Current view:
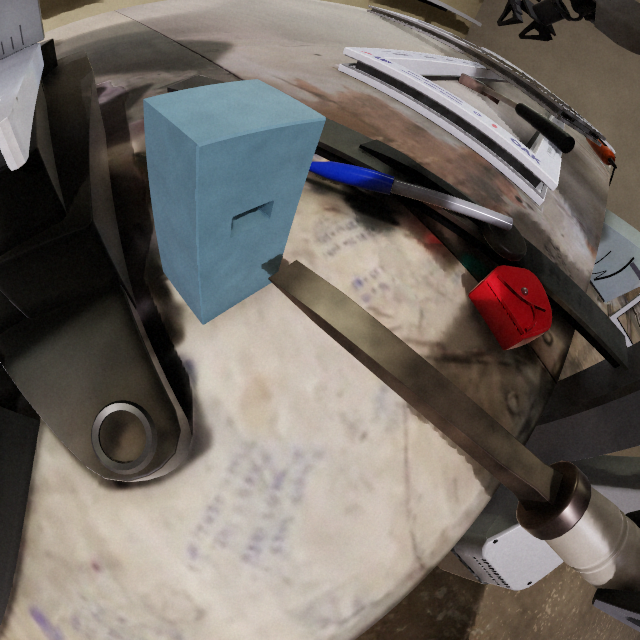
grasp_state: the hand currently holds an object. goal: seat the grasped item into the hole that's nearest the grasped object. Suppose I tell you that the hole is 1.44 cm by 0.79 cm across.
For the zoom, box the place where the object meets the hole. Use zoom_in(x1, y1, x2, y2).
zoom_in(150, 160, 370, 380)
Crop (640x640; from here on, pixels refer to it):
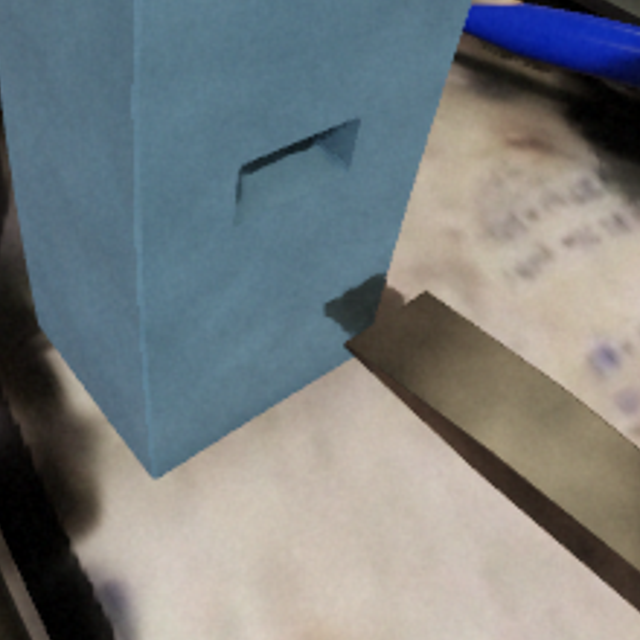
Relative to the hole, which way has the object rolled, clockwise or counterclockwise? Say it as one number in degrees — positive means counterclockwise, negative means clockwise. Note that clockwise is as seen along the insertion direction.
1
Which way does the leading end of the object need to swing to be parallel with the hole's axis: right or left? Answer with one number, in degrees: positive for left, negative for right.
-6
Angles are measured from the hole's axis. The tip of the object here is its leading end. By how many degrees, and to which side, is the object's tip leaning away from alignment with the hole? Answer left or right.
6 degrees, left
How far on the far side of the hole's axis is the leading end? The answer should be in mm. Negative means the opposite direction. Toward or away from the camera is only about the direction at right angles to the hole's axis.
-0.9
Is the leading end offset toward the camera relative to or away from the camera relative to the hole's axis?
toward
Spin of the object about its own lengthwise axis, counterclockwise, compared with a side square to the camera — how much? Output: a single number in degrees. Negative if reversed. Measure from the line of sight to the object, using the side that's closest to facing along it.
-36
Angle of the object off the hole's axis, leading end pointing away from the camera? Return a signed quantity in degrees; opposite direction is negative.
4
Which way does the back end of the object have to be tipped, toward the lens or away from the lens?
Away from the lens
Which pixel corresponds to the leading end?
[386, 317]
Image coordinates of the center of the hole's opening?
[297, 170]
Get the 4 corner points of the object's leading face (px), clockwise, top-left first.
[344, 341], [426, 289], [425, 295], [344, 348]
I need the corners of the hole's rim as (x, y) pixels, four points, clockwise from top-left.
[238, 166], [361, 115], [348, 173], [233, 227]
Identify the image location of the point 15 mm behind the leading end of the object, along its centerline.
[513, 422]
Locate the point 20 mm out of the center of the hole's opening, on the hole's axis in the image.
[434, 305]
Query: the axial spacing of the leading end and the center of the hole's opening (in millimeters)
18.0 mm
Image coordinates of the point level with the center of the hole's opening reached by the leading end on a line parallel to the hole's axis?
[265, 194]
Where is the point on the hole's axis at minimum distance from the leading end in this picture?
[419, 290]
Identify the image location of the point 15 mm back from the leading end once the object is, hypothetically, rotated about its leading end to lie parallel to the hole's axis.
[503, 438]
